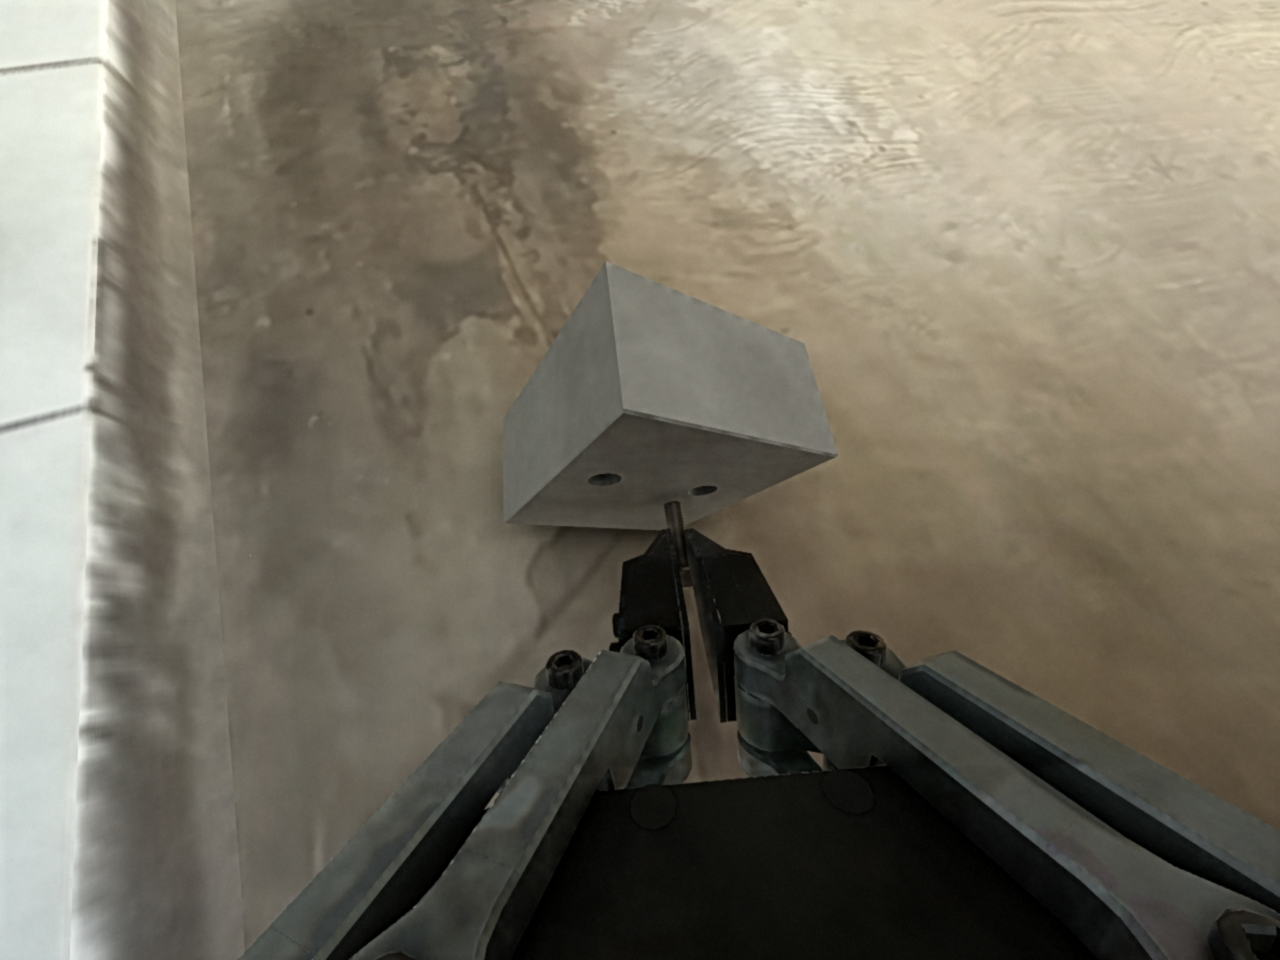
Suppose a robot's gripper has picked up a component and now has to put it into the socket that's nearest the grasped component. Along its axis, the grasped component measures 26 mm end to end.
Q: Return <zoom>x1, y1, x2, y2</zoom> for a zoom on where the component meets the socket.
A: <zoom>610, 460, 760, 610</zoom>
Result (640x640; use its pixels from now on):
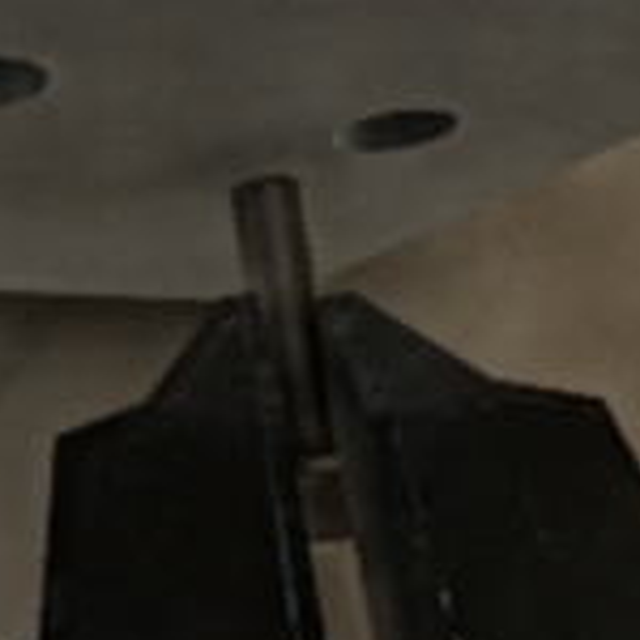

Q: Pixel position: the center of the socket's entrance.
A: [395, 131]

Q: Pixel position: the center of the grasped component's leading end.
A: [265, 184]

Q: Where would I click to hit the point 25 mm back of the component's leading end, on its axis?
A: [316, 527]

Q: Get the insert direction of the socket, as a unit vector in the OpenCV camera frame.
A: [-0.12, -0.93, 0.35]

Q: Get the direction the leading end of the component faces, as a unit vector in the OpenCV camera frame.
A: [-0.12, -0.93, 0.34]

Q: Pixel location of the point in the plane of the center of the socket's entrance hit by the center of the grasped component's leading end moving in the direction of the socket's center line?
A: [261, 160]

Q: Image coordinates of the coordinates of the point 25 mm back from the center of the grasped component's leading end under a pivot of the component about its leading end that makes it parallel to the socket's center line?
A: [316, 527]

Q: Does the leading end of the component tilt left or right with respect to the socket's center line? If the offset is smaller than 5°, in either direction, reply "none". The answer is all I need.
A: none
